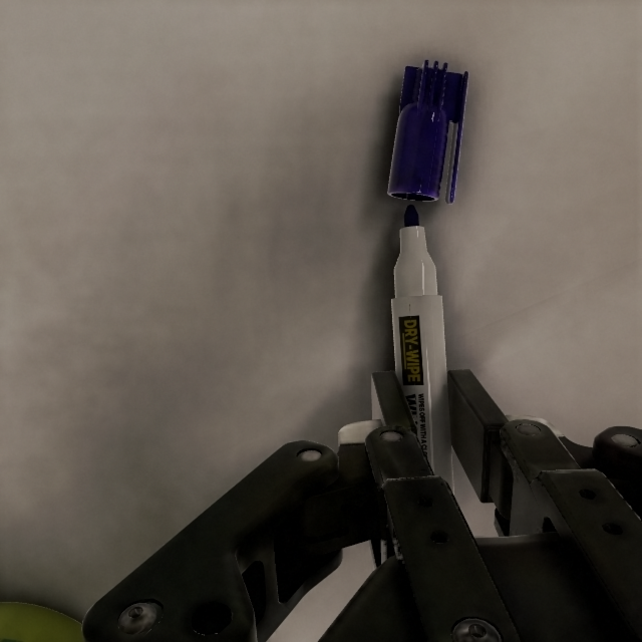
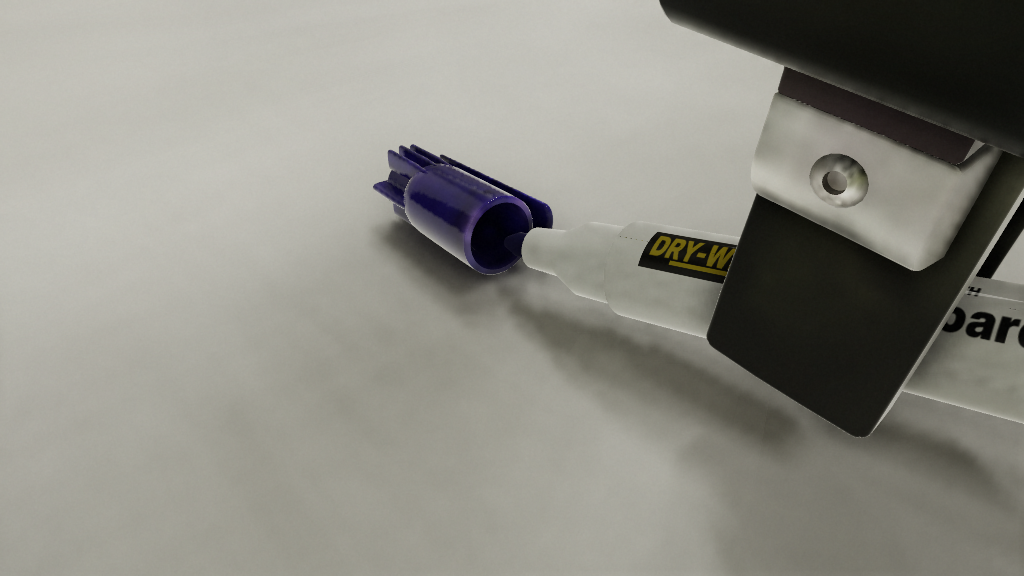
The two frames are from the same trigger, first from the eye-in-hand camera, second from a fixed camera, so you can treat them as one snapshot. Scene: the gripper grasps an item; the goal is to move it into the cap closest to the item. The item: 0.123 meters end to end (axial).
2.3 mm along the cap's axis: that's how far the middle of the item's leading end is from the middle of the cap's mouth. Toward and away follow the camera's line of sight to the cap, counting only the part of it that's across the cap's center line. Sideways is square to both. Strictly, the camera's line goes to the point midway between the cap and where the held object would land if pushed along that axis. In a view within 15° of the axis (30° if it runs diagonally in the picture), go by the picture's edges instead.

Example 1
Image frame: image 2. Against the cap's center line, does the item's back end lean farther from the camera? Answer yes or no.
Yes
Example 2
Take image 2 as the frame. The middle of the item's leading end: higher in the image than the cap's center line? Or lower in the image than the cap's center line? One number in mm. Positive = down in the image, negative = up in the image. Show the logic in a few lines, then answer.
Leading end at [505, 241], cap at [500, 236]
Gap along the axis ≈ 2.3 mm
Pushed straight in, it lands at [498, 237]
Its miss has a component of 1.4 px down in the image
Scale that way ≈ 5.4 px/mm
Offset = 1.4 / 5.4 = 0.3 mm
So: 0.3
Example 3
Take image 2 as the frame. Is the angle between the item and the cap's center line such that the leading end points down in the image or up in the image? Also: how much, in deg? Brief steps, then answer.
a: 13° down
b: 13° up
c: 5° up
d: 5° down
Leading end at [505, 241]
50 mm back along its center line: [762, 296]
If it were straight, that would be at [720, 367]
The difference has a component of 82.9 px up in the image
At about 7.4 px/mm, that's 82.9 / 7.4 = 11.2 mm
Its back end leans asin(11.2 / 50) = 13° that way, so its leading end points down in the image
So: a
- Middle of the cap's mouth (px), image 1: [412, 196]
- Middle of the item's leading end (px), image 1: [410, 204]
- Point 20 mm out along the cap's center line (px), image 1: [403, 262]
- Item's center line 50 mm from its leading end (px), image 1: [420, 369]
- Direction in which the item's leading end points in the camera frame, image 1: [-0.05, -1.00, 0.05]
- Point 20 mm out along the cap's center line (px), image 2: [569, 276]
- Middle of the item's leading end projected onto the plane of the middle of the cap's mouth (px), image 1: [411, 196]
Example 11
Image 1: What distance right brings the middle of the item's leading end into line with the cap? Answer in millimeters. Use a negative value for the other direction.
0.4
